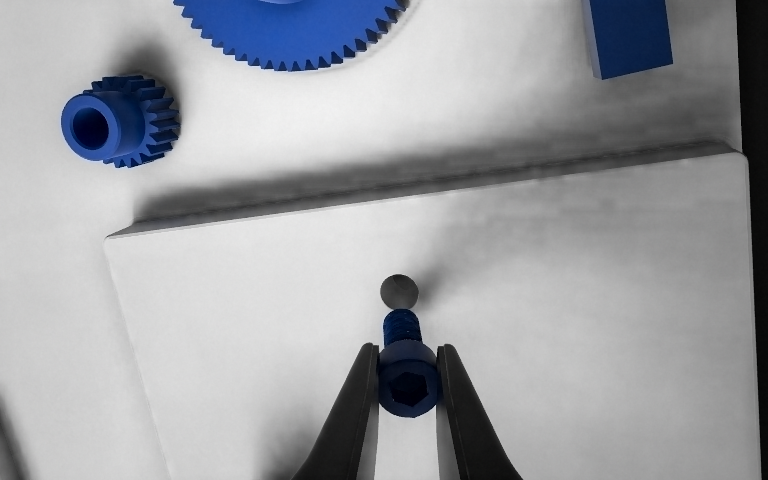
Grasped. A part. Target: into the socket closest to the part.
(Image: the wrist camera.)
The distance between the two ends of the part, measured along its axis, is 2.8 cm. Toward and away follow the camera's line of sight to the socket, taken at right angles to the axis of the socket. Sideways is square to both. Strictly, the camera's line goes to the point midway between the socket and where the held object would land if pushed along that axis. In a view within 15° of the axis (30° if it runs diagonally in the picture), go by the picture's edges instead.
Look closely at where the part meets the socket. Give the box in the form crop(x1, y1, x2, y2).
crop(280, 250, 470, 440)
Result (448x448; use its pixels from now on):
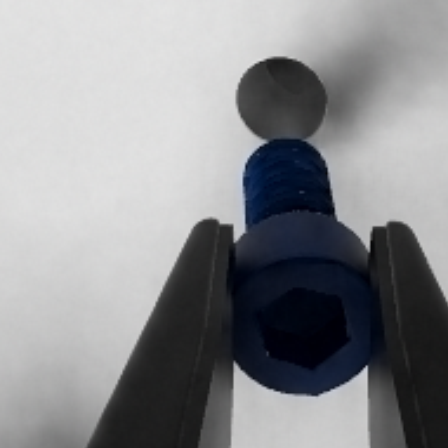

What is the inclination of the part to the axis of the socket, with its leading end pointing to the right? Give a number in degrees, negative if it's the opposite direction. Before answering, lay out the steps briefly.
Leading end at (285, 174)
20 mm back along its center line: (297, 277)
If it were straight, that would be at (241, 267)
The difference has a component of 55.0 px to the right
At about 11.99 px/mm, that's 55.0 / 11.99 = 4.6 mm
Its tail end leans asin(4.6 / 20) = 13° that way, so its leading end points to the left
Answer: -13

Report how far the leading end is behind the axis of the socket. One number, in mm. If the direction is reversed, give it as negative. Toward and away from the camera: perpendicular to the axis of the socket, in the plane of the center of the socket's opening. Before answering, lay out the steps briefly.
Leading end at (285, 174), socket at (281, 101)
Gap along the axis ≈ 6.1 mm
Pushed straight in, it lands at (296, 150)
Its miss has a component of 36.8 px away from the viewer
Scale that way ≈ 9.21 px/mm
Offset = 36.8 / 9.21 = 4.0 mm
Answer: +4.0

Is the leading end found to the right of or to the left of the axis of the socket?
right
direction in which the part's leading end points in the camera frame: [-0.03, -0.31, 0.95]
